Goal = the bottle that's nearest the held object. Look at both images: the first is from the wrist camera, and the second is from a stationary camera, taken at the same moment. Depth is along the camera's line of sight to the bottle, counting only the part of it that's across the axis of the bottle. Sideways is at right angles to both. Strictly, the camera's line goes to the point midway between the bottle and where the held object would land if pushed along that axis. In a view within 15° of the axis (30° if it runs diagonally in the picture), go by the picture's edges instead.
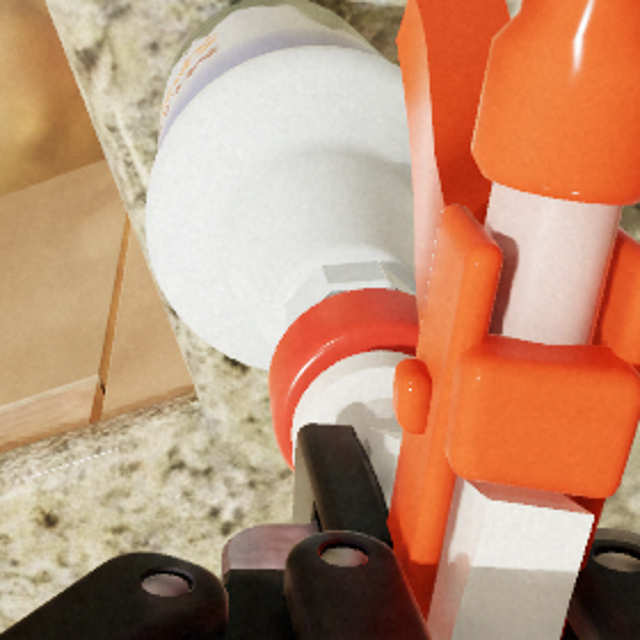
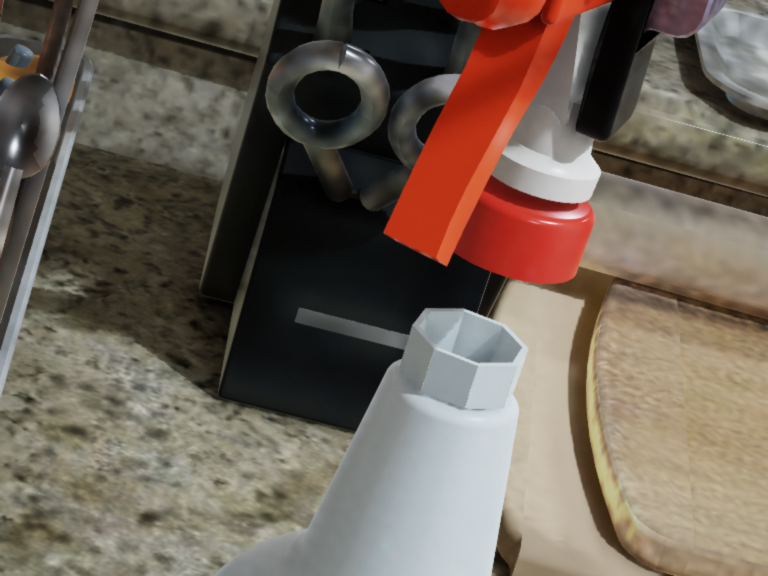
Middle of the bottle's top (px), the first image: (359, 346)
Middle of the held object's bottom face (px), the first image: (367, 380)
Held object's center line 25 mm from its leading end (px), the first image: (390, 453)
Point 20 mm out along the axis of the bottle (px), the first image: (375, 389)
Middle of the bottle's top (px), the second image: (470, 336)
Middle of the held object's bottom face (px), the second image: (505, 248)
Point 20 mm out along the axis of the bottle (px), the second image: (495, 260)
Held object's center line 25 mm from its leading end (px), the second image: (541, 146)
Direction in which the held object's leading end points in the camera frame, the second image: [-0.29, 0.88, 0.38]
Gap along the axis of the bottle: 25.4 mm
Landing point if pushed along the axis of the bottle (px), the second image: (473, 346)
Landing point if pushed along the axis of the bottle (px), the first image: (348, 326)
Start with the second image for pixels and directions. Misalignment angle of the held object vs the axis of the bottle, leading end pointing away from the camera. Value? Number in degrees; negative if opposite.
-2.2
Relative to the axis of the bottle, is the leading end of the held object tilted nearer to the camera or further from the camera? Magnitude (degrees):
Nearer, 2.2°
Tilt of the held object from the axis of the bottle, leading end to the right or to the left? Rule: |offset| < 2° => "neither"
neither
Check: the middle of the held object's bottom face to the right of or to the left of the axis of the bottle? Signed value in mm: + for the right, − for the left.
1.3
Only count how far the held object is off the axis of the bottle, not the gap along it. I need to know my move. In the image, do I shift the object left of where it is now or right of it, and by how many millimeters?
Left of it, 1.3 mm
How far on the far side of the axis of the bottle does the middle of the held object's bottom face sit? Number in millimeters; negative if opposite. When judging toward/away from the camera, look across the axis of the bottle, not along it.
-4.5
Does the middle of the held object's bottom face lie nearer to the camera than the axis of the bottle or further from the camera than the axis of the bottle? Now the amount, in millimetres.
Nearer, 4.5 mm
